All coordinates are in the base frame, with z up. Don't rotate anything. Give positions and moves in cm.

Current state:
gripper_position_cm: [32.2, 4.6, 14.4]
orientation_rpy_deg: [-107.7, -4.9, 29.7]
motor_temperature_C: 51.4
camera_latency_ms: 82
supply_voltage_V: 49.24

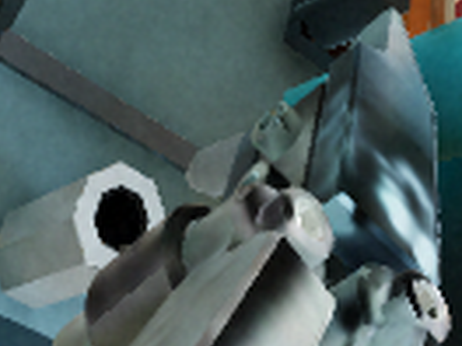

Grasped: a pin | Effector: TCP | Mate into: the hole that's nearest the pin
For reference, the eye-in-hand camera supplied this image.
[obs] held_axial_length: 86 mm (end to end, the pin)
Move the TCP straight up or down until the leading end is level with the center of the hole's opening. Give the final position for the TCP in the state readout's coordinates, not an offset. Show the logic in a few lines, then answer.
Now at [32.2, 4.6, 14.4]
Move by [0.0, 0.0, -2.4]
x: 32.2 + 0.0 = 32.2
y: 4.6 + 0.0 = 4.6
z: 14.4 - 2.4 = 12.0
Final answer: [32.2, 4.6, 12.0]
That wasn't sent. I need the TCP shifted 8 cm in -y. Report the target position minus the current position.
[0.0, -8.0, 0.0]
